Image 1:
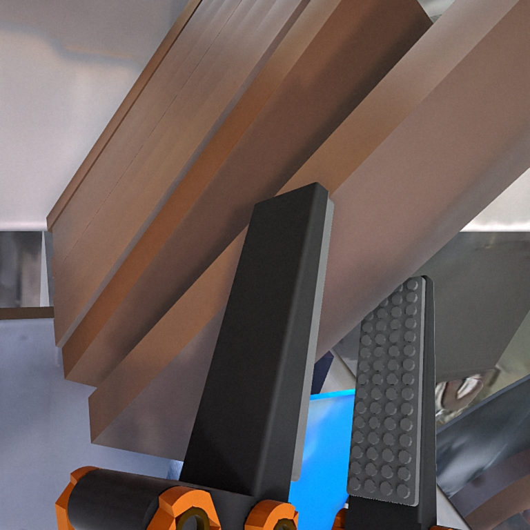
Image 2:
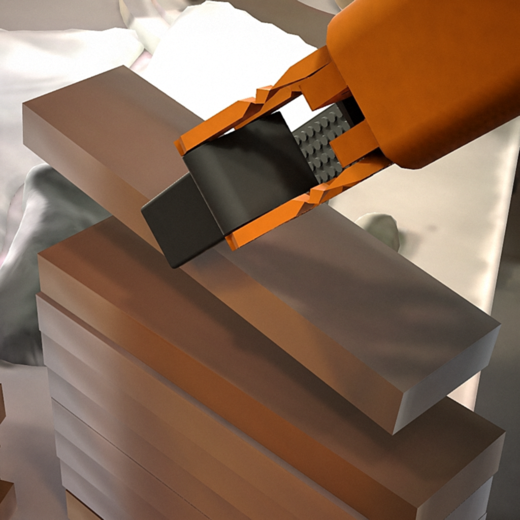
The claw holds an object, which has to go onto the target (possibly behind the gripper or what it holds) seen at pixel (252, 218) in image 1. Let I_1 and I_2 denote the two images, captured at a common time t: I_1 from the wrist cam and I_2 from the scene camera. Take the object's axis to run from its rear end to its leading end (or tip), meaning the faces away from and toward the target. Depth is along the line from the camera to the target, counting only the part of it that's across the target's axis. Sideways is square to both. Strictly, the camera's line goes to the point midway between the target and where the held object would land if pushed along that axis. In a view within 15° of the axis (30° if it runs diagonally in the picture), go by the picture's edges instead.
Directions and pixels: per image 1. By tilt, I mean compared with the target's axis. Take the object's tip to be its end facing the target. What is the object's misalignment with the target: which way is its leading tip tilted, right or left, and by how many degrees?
Right, 6 degrees
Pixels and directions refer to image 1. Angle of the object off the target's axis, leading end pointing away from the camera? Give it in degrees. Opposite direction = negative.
-1
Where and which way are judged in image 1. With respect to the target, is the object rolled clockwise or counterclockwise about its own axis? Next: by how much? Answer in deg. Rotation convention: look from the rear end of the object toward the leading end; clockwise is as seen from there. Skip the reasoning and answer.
2 degrees clockwise
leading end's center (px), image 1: (315, 239)
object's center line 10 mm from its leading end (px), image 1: (329, 258)
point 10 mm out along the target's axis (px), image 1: (263, 232)
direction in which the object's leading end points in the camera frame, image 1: [-0.32, -0.60, 0.74]
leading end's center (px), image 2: (237, 246)
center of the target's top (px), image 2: (251, 334)
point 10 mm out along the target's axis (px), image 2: (252, 311)
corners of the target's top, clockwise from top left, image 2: (35, 253), (129, 205), (507, 430), (417, 509)
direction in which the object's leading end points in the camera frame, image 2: [-0.11, 0.76, 0.64]
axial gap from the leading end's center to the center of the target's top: 29.8 mm
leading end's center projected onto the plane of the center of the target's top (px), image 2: (235, 316)
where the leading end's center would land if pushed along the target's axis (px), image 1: (276, 199)
